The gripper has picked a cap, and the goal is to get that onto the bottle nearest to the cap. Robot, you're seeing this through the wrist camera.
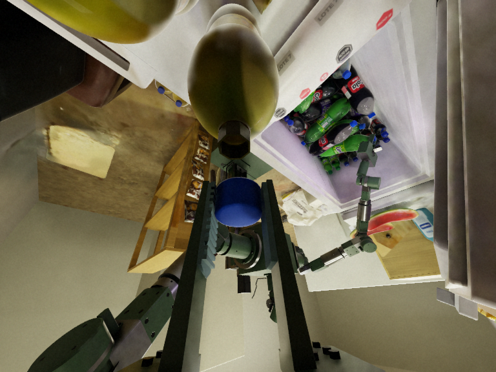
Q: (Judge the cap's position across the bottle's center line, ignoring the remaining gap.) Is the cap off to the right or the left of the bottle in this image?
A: The right
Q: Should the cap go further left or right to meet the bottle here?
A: left
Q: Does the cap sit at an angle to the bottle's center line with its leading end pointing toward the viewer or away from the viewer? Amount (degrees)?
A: away, 6°
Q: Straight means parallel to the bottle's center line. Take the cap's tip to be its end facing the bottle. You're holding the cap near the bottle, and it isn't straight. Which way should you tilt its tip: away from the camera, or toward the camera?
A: toward
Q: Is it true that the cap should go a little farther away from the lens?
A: No
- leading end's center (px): (238, 193)
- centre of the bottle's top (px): (234, 147)
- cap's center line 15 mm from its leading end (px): (238, 211)
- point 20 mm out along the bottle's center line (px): (234, 167)
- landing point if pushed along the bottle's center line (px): (238, 160)
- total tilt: 7°
